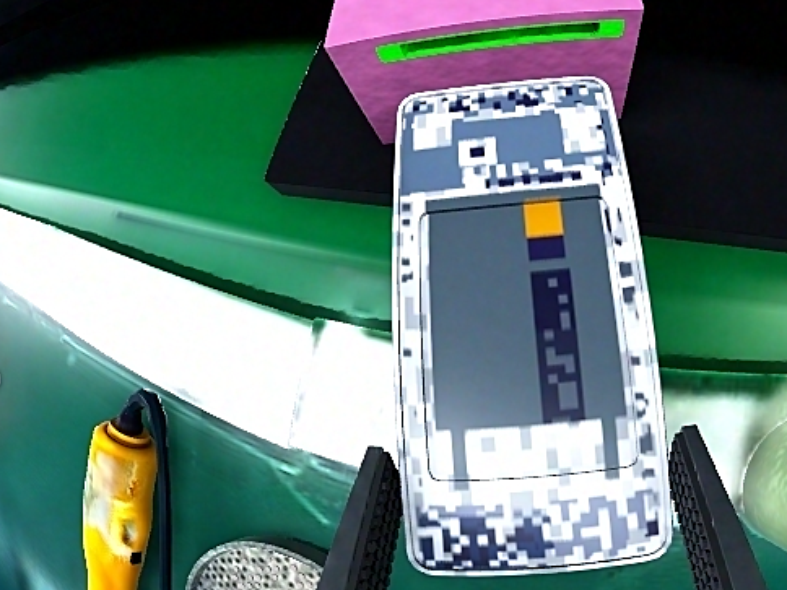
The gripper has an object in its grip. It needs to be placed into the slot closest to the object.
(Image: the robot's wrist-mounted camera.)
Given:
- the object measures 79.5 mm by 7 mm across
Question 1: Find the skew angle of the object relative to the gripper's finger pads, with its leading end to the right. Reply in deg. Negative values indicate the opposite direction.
-1
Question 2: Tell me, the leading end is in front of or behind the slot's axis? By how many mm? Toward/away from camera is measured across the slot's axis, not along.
3.9 mm behind
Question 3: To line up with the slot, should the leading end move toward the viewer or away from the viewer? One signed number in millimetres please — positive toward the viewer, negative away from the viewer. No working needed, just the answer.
3.9
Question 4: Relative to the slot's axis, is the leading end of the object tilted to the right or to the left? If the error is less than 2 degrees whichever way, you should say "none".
none
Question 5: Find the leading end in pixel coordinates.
(502, 87)
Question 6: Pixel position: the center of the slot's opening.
(499, 37)
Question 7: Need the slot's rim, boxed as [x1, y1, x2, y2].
[399, 22, 600, 57]
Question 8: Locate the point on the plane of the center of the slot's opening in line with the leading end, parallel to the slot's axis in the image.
(498, 44)
